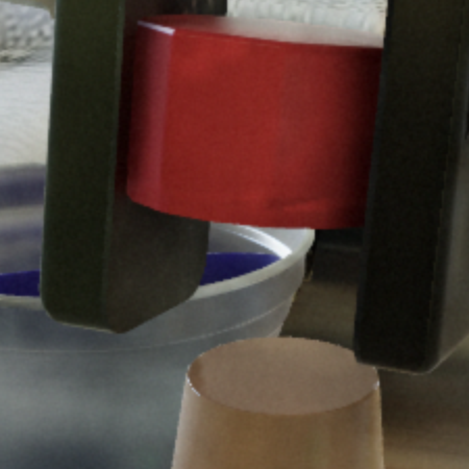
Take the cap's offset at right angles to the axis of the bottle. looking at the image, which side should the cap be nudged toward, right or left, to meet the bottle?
right

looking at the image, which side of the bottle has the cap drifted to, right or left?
left

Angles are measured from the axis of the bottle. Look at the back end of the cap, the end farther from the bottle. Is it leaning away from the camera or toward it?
Away

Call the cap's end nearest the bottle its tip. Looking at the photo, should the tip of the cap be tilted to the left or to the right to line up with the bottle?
To the right.

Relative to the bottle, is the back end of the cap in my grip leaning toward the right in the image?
Yes

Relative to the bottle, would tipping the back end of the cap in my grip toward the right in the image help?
No

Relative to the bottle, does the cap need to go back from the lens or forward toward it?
Back from the lens, 1.8 mm.

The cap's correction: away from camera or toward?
Away from the camera.

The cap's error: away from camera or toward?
Toward the camera.
